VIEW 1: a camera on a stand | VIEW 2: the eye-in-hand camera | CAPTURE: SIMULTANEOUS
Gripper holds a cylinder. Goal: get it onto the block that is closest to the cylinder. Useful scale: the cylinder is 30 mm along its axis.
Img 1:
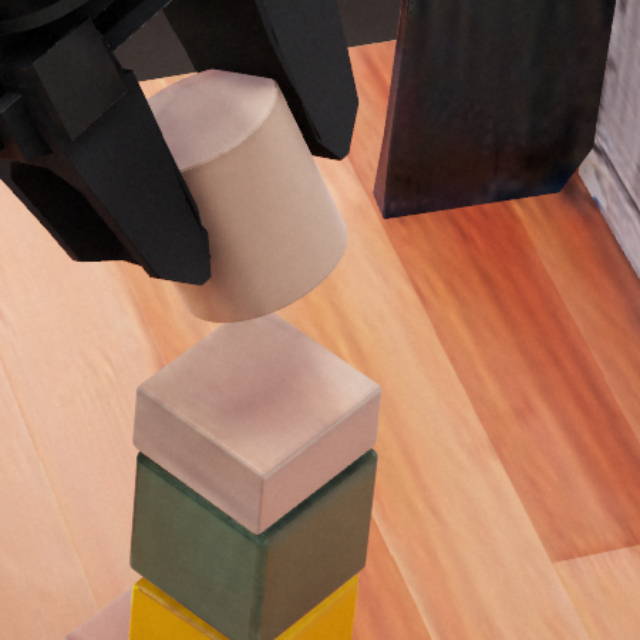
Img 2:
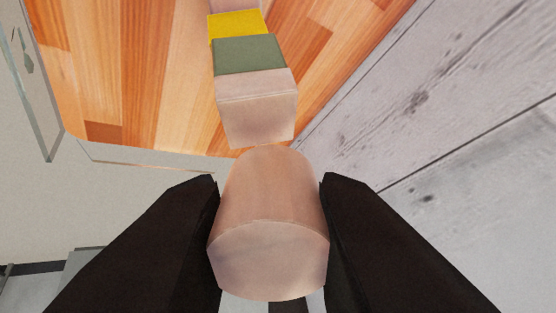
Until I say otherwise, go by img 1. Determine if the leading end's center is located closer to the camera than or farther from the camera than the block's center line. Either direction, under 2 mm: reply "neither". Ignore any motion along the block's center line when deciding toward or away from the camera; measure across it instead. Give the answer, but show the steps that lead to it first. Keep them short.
Img 1: leading end at [265, 267], block at [259, 384]
Img 2: leading end at [272, 181], block at [260, 124]
Let g be the gap along the axis, d the offset away from img 1's camera, and s the offset to the right in img 1
s ≈ -0.6 mm
In img 1 it looks 18.9 mm out along the axis: 0.7 g + 0.71 d = 18.9
In img 2 it looks 19.4 mm out along the axis: 0.74 g - 0.38 d + 0.55 s = 19.4
Solving: g = 26.8 mm, d = 0.2 mm
Final answer: neither
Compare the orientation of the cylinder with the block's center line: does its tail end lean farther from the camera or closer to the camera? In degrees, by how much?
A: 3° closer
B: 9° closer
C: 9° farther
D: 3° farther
C
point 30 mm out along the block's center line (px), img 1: [270, 253]
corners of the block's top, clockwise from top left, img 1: [132, 384], [254, 297], [384, 385], [263, 477]
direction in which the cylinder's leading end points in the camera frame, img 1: [0.38, 0.78, 0.50]
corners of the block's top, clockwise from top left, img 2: [214, 101], [299, 90], [293, 140], [230, 151]
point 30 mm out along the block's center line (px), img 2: [274, 191]
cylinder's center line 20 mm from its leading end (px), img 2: [271, 230]
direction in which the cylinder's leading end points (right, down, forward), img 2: [-0.01, -0.51, 0.86]
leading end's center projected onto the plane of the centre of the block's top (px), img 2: [259, 123]
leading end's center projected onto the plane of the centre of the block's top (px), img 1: [255, 383]
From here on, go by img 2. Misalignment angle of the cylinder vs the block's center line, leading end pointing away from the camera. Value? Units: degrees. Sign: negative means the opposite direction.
27
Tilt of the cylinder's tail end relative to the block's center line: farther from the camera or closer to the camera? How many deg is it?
27° closer
